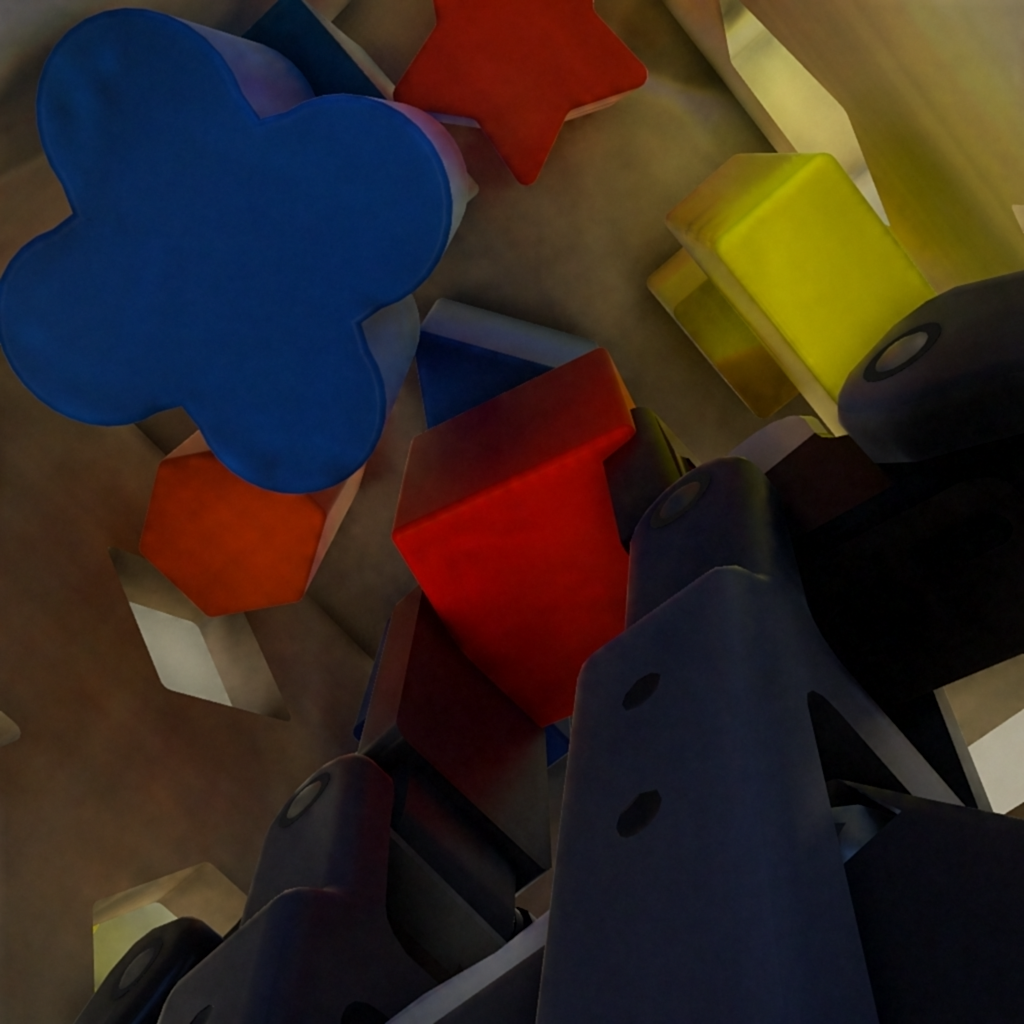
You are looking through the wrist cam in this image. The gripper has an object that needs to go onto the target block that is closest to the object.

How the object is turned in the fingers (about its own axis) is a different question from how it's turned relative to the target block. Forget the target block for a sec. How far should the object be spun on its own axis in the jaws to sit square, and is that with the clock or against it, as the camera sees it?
14.5 degrees against the clock
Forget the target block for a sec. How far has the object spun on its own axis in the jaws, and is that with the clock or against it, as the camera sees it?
14.5 degrees with the clock
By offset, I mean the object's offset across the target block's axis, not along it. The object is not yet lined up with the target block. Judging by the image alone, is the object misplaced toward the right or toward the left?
Toward the right
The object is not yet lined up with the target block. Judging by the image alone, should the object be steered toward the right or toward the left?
Toward the left
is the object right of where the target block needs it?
yes
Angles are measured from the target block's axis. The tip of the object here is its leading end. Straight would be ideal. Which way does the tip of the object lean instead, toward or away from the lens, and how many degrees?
Toward the lens, 1.6°
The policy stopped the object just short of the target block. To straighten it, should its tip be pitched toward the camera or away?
Its tip should be pitched away from the camera.
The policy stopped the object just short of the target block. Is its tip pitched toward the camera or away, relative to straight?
Its tip is pitched toward the camera.
